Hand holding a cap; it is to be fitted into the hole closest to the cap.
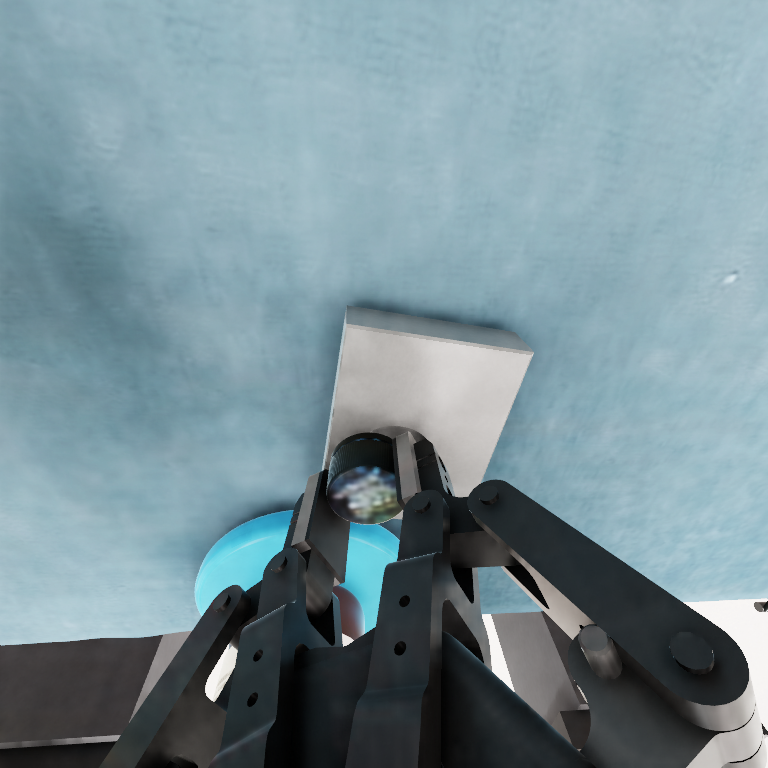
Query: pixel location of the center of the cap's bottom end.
[368, 462]
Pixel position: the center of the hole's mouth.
[392, 459]
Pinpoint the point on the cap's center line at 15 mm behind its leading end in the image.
[369, 489]
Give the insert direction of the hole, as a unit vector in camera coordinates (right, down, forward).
[-0.07, -0.49, 0.87]
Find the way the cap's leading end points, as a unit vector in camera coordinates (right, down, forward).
[-0.06, -0.49, 0.87]
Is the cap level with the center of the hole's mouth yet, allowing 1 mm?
yes
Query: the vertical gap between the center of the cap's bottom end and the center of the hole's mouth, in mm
1 mm
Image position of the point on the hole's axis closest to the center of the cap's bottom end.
[393, 460]
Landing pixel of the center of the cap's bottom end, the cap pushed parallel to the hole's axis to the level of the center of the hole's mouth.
[368, 461]
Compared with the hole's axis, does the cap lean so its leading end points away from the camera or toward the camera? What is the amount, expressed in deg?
0°
